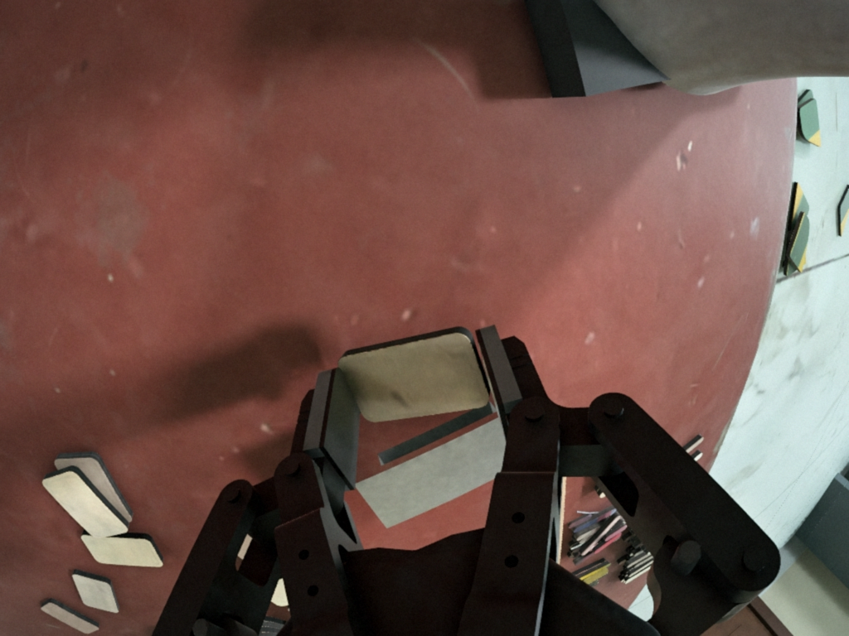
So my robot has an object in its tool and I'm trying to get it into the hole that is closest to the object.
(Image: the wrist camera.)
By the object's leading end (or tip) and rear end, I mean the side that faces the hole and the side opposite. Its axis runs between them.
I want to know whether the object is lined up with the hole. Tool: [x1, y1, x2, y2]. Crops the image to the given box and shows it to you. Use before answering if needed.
[360, 300, 590, 530]
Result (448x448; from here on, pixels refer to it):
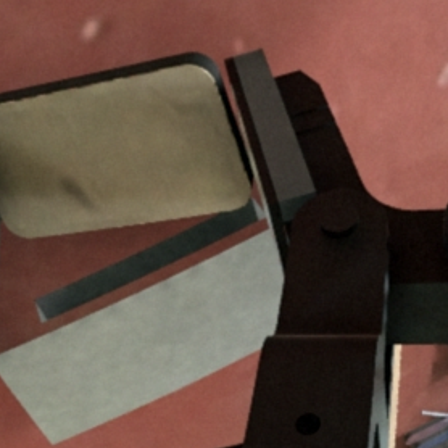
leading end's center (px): (130, 217)
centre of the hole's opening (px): (149, 260)
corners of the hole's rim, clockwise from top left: (34, 299), (252, 197), (267, 216), (41, 323)
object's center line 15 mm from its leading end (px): (101, 150)
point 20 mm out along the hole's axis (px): (119, 190)
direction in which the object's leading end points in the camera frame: [0.34, 0.88, 0.35]
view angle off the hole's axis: 45.3°
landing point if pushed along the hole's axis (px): (159, 283)

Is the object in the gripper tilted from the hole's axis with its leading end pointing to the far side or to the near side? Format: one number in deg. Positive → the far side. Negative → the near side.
-9.0

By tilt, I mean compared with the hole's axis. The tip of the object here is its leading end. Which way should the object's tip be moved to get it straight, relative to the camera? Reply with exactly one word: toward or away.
away

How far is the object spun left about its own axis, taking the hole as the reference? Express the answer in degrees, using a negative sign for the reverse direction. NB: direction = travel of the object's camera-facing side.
29.4

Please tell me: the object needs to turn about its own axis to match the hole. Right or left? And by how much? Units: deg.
29.4° right

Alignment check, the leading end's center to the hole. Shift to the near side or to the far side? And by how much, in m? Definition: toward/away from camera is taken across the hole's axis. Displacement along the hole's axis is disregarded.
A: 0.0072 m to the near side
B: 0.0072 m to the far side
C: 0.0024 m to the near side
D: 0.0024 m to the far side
B

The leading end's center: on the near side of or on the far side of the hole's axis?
near side

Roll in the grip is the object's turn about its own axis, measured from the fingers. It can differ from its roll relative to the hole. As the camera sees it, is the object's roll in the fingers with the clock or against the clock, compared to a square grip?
with the clock

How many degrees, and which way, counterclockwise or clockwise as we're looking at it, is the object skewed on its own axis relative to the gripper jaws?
14.7 degrees clockwise
